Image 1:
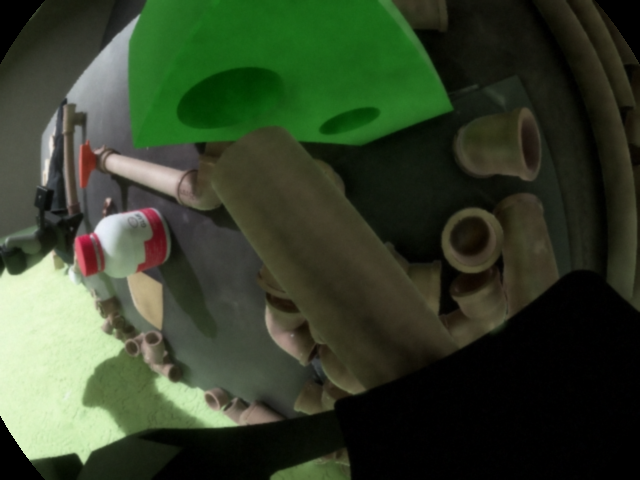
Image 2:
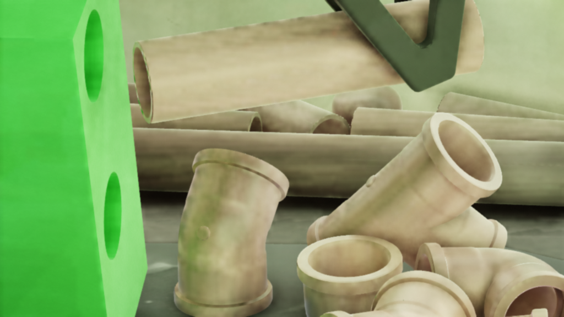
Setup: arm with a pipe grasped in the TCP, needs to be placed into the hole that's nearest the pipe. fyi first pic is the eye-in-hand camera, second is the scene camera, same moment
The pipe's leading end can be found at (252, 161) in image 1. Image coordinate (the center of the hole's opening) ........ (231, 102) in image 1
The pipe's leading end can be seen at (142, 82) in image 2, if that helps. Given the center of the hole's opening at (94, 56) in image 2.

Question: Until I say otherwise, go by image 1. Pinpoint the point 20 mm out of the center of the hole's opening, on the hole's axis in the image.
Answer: (250, 170)
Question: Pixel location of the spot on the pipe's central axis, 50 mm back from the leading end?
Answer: (367, 310)
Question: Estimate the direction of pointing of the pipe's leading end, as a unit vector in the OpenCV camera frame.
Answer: [-0.61, -0.78, 0.11]
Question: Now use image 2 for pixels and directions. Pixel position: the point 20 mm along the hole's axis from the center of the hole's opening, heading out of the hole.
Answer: (156, 57)
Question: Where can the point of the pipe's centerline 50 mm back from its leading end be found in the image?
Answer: (295, 59)
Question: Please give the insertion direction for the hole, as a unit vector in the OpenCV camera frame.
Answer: [-0.99, -0.02, 0.12]
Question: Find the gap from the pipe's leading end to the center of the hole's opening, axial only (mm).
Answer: 15.7 mm
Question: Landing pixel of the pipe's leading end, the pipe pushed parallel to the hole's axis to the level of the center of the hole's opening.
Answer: (92, 81)
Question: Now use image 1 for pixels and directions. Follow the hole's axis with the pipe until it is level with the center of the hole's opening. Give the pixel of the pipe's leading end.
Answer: (238, 113)
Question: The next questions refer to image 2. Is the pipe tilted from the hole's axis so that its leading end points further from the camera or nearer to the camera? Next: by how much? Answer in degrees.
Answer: Nearer, 22 deg
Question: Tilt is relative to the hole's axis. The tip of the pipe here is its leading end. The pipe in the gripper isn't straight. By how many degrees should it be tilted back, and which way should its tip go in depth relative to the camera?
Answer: 22°, tip away from the camera
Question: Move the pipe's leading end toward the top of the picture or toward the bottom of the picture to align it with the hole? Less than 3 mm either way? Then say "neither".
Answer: Up
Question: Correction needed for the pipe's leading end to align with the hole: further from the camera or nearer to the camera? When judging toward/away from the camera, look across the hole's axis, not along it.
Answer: Further
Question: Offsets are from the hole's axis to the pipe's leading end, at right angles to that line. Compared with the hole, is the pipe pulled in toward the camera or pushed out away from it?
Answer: Pulled in
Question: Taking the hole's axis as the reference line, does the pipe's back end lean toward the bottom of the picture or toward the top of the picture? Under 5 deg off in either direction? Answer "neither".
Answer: Up
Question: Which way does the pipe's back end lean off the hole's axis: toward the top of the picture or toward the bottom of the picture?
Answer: Up
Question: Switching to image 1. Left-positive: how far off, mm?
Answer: -1.0 mm
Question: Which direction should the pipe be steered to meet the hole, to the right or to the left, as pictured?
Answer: It should be steered to the left.
